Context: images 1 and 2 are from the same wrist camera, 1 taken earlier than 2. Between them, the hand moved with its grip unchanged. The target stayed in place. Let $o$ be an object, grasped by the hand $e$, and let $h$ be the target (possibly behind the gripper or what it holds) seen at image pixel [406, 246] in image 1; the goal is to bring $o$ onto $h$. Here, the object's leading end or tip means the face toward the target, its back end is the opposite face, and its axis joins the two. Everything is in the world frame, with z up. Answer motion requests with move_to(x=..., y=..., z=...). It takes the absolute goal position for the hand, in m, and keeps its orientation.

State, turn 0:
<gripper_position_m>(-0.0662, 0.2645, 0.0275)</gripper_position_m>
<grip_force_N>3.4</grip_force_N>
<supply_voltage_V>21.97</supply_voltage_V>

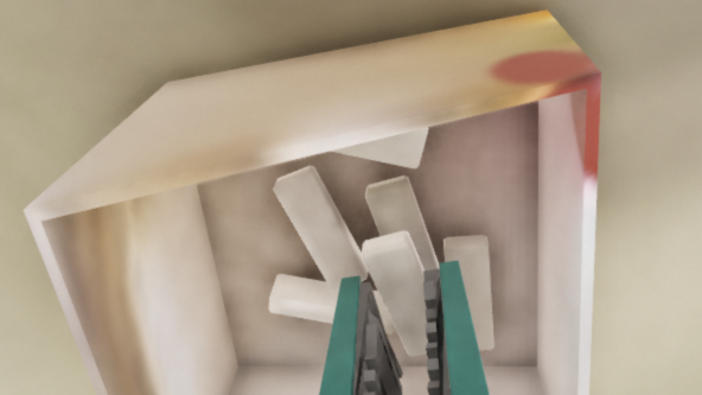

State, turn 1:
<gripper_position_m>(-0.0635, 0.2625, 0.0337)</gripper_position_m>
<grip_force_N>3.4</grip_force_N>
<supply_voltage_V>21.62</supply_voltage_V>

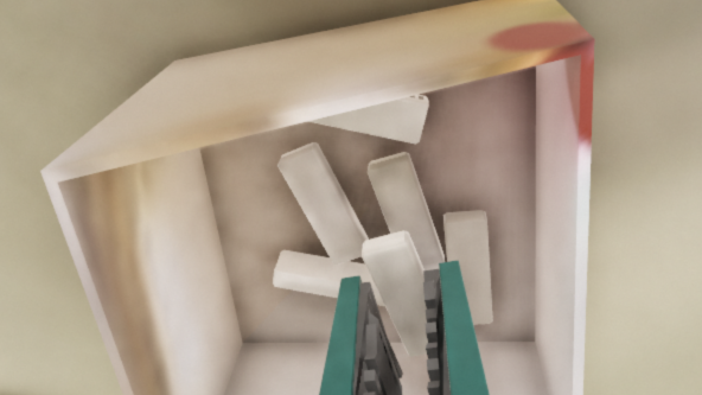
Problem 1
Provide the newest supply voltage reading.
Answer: 21.62 V

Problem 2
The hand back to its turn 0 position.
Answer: move_to(x=-0.0662, y=0.2645, z=0.0275)
